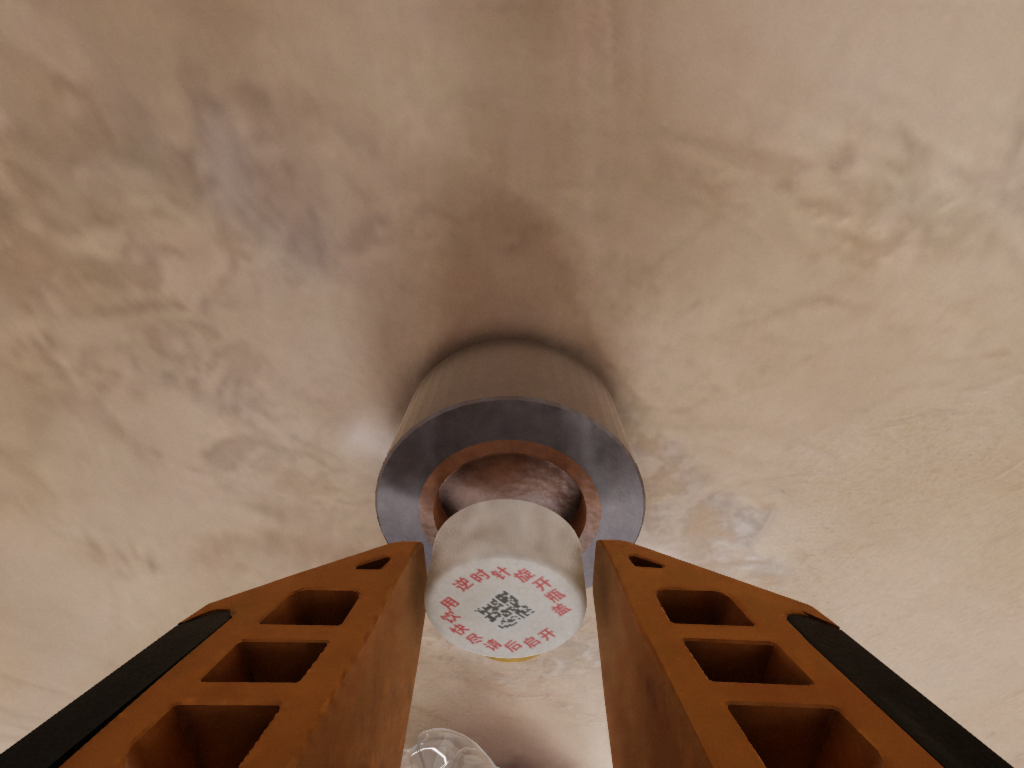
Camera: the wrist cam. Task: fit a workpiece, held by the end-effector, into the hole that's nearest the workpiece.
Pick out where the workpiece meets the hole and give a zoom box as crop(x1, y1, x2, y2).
crop(360, 380, 680, 700)
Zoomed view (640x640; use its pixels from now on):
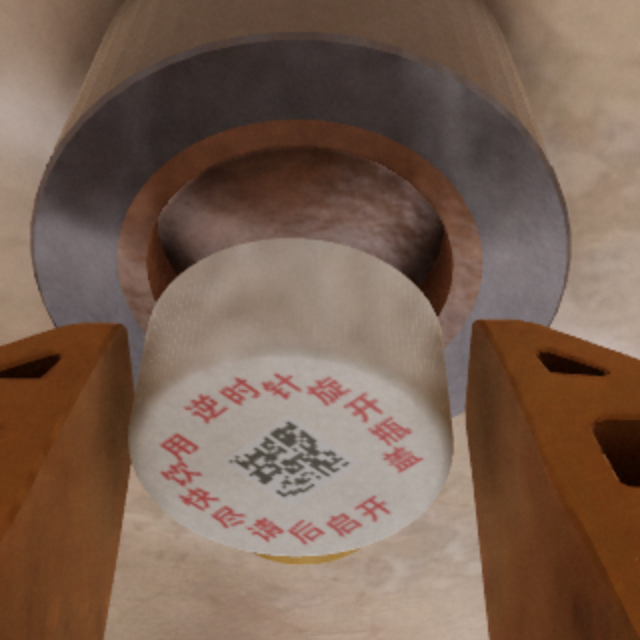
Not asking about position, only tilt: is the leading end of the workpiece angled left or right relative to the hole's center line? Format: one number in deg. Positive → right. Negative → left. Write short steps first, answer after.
Leading end at (294, 350)
10 mm back along its center line: (291, 435)
If it were straight, that would be at (291, 433)
The difference has a component of 0.9 px left
At about 10.71 px/mm, that's 0.9 / 10.71 = 0.1 mm
Its tail end leans asin(0.1 / 10) = 1° that way, so its leading end points right
=> 1
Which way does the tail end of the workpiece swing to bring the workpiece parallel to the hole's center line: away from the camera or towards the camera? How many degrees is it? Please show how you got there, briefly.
Leading end at (294, 350)
10 mm back along its center line: (291, 435)
If it were straight, that would be at (291, 433)
The difference has a component of 2.0 px away from the camera
At about 7.4 px/mm, that's 2.0 / 7.4 = 0.3 mm
Its tail end leans asin(0.3 / 10) = 2° that way, so its leading end points towards the camera
=> Towards, 2°
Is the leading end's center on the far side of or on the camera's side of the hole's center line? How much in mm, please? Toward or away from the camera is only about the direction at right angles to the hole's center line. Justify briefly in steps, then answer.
Leading end at (294, 350), hole at (299, 272)
Gap along the axis ≈ 9.7 mm
Pushed straight in, it lands at (296, 283)
Its miss has a component of 10.7 px away from the camera
Scale that way ≈ 6.85 px/mm
Offset = 10.7 / 6.85 = 1.6 mm
=> Far side, 1.6 mm
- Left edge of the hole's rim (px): (146, 267)
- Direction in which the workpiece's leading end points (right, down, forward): [0.03, -0.47, 0.88]
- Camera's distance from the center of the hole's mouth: 10.8 cm
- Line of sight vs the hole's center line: 42°
